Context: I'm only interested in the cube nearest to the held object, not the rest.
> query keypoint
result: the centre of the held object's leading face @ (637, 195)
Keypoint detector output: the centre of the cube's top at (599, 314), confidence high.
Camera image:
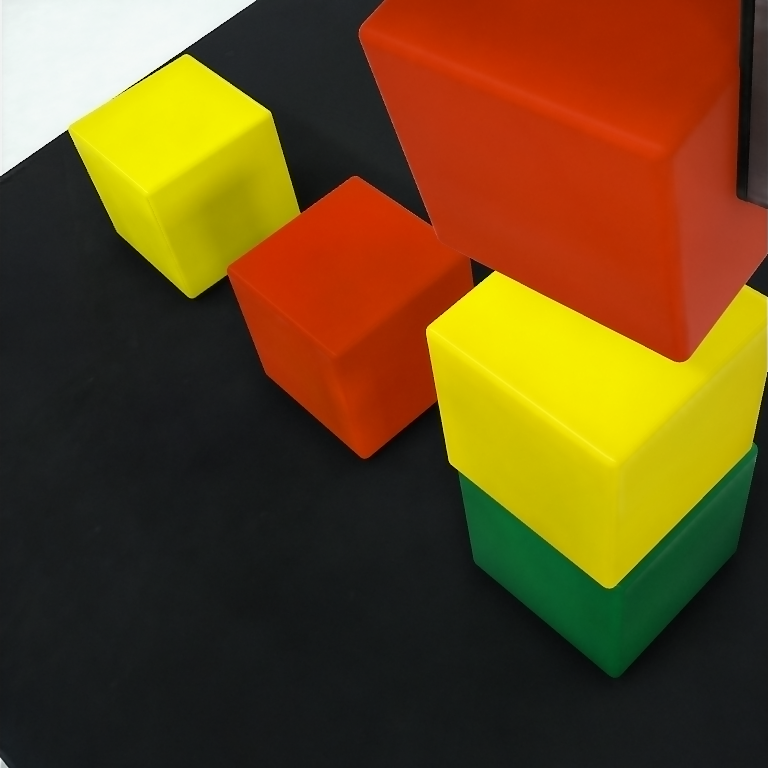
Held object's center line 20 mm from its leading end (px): (627, 113)
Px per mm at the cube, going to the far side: 3.9
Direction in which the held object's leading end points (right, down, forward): [0.27, 0.49, 0.83]
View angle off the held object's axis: 39 deg
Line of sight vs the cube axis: 41 deg
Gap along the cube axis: 34.0 mm
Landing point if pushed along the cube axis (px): (631, 325)
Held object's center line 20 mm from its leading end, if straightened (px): (641, 99)

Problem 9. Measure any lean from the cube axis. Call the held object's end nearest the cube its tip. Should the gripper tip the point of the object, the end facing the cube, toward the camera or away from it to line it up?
Toward the camera

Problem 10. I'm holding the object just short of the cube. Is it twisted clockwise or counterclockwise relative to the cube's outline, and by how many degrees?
Counterclockwise, 6 degrees.

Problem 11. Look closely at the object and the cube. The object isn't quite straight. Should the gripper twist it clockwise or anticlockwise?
clockwise

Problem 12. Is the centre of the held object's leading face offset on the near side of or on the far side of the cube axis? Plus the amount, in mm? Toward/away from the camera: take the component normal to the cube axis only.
2.6 mm to the near side

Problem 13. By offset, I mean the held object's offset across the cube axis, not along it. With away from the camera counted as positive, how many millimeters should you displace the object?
2.6 mm

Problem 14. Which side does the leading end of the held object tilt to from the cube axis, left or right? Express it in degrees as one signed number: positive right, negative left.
6

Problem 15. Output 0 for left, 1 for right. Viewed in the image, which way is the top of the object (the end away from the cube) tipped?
0
